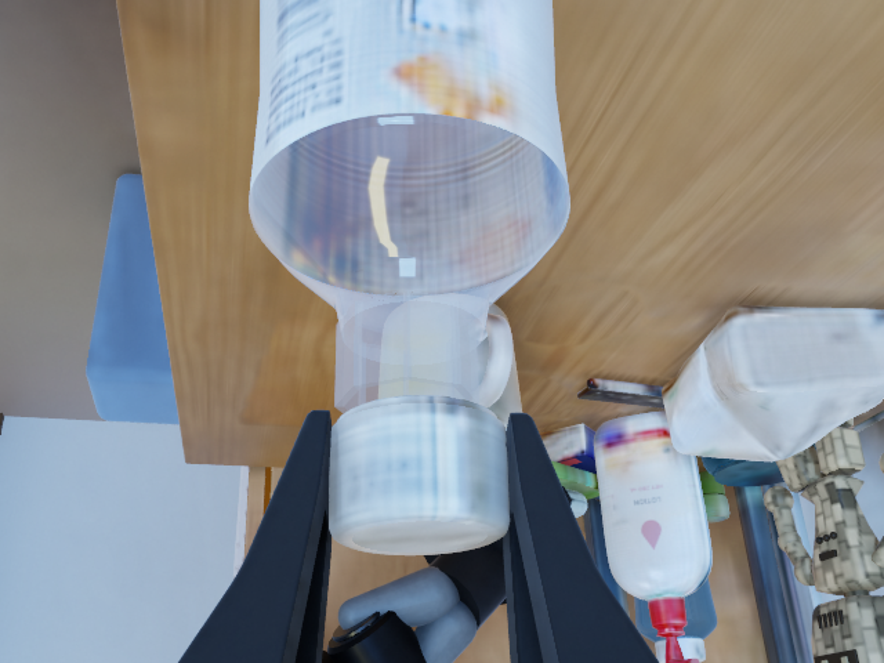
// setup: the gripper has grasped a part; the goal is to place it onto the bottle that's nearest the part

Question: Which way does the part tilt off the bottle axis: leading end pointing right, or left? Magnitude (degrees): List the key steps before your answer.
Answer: Leading end at (417, 422)
10 mm back along its center line: (418, 480)
If it were straight, that would be at (418, 480)
The difference has a component of 0.2 px right
At about 6.15 px/mm, that's 0.2 / 6.15 = 0.0 mm
Its rear end leans asin(0.0 / 10) = 0° that way
Final answer: 0°

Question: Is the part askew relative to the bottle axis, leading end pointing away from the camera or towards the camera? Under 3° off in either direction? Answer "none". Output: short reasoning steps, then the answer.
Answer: If it were straight, the part would be seen about 69° from end-on
It's seen about 70° from end-on
Its rear end leans 70 - 69 = 1° away from the camera, so its leading end points towards the camera
Final answer: none

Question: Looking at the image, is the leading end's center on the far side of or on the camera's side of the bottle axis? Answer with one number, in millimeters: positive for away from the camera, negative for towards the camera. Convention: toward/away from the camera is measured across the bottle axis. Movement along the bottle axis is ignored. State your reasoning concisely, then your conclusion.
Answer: Leading end at (417, 422), bottle at (407, 405)
Gap along the axis ≈ 2.4 mm
Pushed straight on, it lands at (417, 409)
Its miss has a component of 4.0 px away from the camera
Scale that way ≈ 2.24 px/mm
Offset = 4.0 / 2.24 = 1.8 mm
Final answer: 1.8
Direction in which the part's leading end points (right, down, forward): [-0.03, -0.90, 0.44]
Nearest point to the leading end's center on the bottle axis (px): (407, 419)
